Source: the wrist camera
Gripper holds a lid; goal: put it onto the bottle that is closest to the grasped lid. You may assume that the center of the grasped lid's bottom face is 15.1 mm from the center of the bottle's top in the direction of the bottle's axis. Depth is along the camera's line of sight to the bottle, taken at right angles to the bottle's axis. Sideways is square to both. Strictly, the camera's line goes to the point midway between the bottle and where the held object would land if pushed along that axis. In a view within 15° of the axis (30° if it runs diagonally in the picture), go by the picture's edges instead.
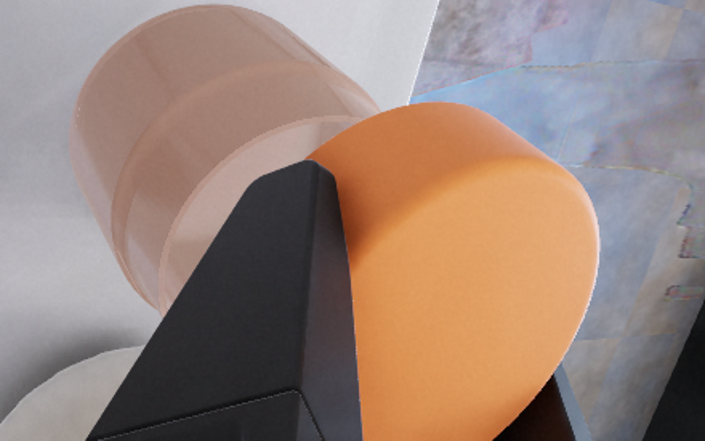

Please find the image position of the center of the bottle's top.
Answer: (309, 254)
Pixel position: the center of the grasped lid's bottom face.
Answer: (387, 270)
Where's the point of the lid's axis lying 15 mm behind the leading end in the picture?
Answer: (446, 327)
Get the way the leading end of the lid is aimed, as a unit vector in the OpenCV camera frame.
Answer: [-0.60, -0.43, 0.67]
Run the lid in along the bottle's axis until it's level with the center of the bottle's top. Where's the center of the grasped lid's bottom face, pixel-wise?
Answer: (343, 223)
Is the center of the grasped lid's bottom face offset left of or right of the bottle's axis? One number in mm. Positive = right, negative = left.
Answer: 7
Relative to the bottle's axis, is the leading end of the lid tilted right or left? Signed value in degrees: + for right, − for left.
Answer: -2
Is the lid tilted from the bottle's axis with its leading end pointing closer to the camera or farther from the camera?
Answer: Closer
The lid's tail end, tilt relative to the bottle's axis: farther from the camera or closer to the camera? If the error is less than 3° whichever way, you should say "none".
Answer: Farther
